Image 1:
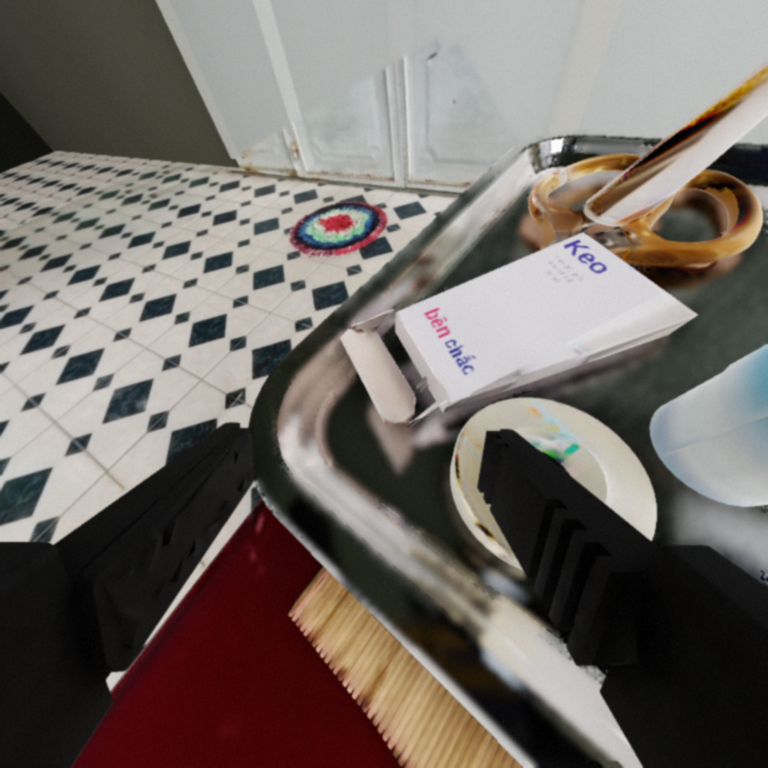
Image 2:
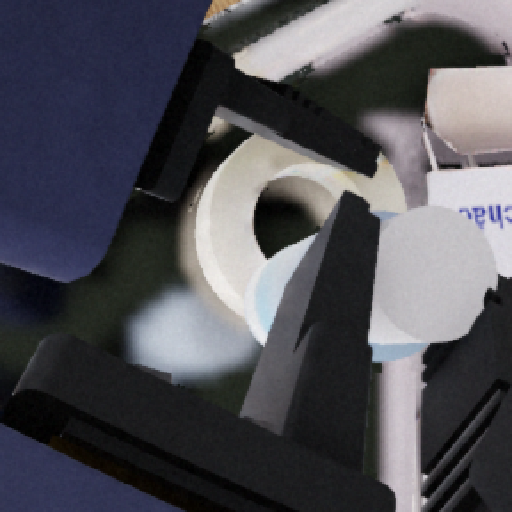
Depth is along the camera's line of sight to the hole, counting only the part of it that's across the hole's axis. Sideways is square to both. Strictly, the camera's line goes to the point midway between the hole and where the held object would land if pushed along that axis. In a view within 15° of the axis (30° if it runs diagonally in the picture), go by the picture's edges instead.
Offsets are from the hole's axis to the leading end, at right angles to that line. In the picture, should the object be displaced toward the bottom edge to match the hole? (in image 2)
No

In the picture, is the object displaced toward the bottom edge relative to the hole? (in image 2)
Yes

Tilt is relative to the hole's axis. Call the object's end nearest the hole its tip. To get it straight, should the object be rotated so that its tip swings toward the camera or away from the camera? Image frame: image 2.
Toward the camera

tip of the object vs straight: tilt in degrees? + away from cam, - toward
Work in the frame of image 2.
+4°

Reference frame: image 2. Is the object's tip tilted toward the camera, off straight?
No.

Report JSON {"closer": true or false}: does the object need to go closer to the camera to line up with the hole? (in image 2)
{"closer": false}

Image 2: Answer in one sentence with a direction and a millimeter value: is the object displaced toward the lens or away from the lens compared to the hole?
It is displaced 16.7 mm toward the lens.
